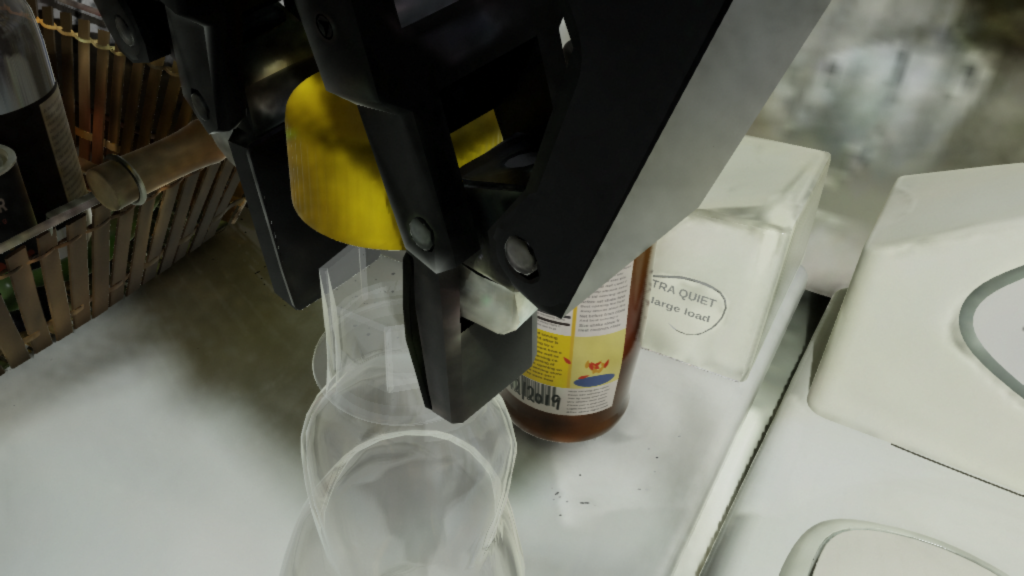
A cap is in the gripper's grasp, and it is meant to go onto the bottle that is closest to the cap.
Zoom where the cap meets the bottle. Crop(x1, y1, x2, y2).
crop(180, 120, 480, 420)
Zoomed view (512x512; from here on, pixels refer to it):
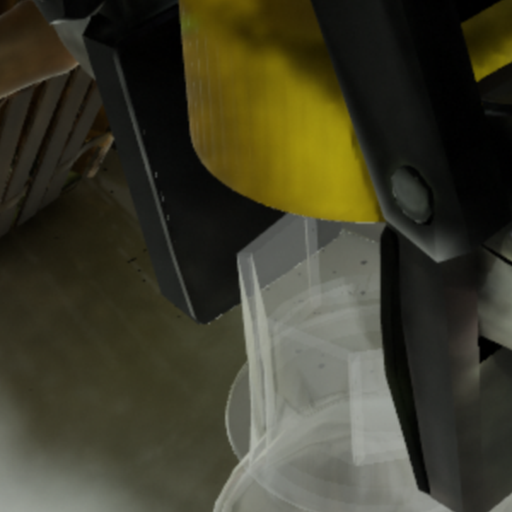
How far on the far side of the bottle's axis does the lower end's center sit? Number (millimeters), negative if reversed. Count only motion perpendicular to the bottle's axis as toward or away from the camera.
+4.5
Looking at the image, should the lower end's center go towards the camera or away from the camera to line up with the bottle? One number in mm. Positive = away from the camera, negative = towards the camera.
-4.5
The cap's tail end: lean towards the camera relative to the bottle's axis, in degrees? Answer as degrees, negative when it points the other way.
0
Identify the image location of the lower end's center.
(375, 123)
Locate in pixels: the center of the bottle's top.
(382, 267)
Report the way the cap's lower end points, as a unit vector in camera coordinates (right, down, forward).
[-0.05, 0.80, 0.60]
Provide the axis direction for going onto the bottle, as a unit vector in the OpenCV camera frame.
[-0.05, 0.79, 0.61]
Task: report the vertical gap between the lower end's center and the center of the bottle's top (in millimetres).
14.1
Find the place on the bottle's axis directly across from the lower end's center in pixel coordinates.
(379, 148)
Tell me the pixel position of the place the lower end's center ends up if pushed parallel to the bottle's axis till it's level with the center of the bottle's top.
(378, 241)
